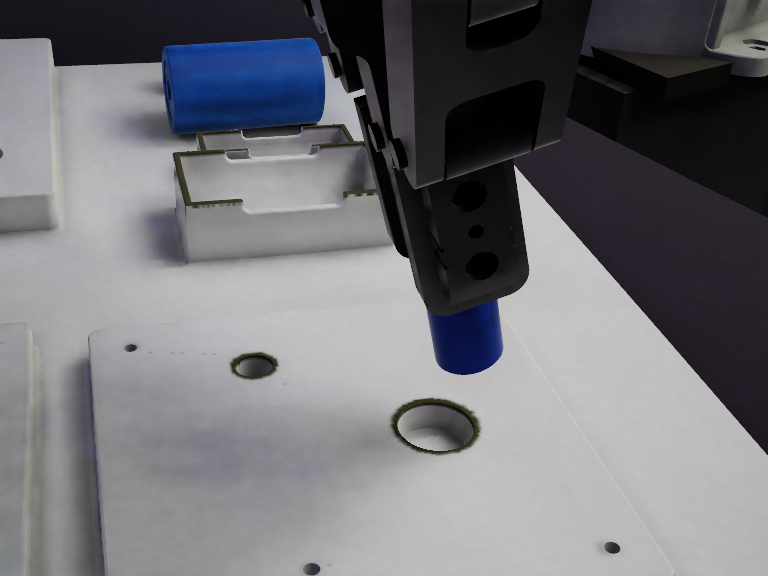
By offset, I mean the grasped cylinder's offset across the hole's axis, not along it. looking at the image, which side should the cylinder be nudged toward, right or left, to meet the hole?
left
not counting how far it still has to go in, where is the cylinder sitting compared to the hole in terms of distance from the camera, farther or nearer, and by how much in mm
farther, 1.2 mm
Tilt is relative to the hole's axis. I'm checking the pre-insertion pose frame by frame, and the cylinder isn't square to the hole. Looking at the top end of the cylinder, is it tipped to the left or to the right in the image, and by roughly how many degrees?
To the left, about 12°
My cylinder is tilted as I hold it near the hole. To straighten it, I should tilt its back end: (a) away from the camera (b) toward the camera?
a
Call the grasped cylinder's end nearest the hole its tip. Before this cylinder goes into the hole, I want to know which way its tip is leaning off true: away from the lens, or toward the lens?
Away from the lens
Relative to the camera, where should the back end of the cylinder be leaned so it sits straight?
Away from the camera
